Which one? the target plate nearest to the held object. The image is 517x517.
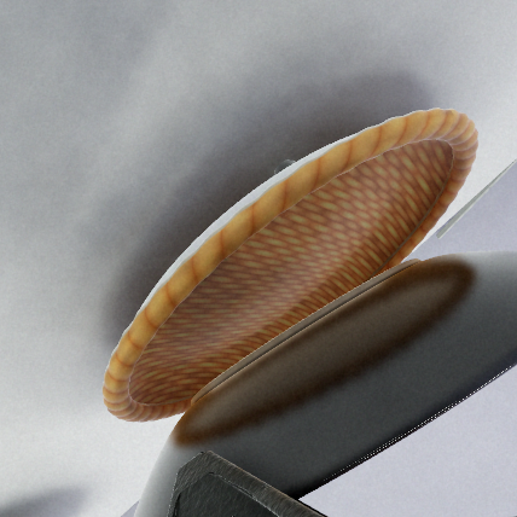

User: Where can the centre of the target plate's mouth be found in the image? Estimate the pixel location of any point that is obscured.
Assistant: (299, 300)
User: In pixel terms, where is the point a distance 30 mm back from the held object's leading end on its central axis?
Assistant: (341, 395)
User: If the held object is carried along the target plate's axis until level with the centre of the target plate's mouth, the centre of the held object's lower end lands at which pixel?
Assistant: (281, 305)
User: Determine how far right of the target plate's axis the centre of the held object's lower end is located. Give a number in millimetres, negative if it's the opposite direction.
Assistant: -7.2
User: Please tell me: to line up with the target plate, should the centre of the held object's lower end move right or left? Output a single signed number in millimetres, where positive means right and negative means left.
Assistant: 7.2
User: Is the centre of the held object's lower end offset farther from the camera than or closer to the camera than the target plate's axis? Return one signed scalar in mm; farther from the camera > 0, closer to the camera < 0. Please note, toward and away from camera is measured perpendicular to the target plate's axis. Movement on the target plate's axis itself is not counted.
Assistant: -10.4
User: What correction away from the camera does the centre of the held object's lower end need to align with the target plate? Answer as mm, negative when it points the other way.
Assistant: 10.4
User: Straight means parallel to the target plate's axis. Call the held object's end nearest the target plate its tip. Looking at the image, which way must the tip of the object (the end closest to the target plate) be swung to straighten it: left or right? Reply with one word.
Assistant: left
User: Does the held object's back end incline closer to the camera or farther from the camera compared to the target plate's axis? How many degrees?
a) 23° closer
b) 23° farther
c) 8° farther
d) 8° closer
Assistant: c
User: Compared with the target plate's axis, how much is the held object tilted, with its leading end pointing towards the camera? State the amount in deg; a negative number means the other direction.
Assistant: 8
